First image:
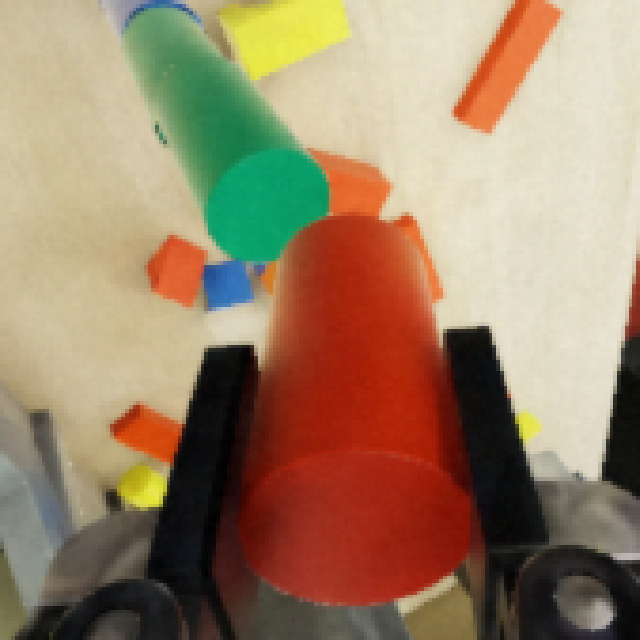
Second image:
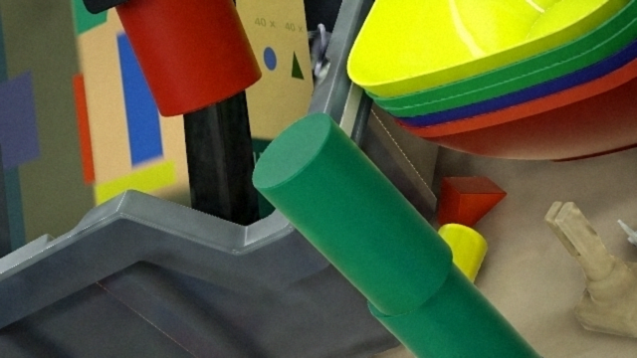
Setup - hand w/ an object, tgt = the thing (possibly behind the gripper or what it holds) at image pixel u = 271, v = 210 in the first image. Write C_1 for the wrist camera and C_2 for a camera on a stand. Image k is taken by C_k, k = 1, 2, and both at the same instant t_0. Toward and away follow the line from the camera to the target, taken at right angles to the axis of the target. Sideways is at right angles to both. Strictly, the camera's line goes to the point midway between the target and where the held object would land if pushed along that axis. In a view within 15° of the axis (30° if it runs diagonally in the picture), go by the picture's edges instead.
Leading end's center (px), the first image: (351, 279)
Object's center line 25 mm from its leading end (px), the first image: (353, 358)
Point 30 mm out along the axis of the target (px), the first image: (320, 289)
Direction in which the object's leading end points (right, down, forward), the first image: [-0.04, -0.55, 0.84]
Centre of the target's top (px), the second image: (290, 149)
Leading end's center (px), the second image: (212, 95)
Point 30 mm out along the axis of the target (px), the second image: (220, 77)
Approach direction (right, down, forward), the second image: [0.63, 0.65, 0.43]
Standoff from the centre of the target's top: 29.5 mm
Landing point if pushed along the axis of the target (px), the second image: (282, 166)
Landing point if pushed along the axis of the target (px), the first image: (299, 204)
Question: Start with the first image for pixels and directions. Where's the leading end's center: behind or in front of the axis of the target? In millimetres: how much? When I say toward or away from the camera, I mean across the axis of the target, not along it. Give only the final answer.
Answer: Behind, 2.8 mm
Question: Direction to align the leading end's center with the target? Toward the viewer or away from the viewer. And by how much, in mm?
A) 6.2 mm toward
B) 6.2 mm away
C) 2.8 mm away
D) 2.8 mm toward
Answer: D
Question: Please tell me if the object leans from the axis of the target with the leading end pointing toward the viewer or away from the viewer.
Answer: Away
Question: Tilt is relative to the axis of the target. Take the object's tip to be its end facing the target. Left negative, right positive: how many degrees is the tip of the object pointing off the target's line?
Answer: 17°
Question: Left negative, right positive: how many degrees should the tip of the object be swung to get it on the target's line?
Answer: -17°
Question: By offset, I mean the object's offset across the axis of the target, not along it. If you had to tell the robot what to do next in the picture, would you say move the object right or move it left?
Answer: I'd say move it left.
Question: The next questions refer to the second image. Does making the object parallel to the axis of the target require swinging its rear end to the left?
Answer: Yes
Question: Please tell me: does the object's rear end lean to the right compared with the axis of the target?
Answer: Yes
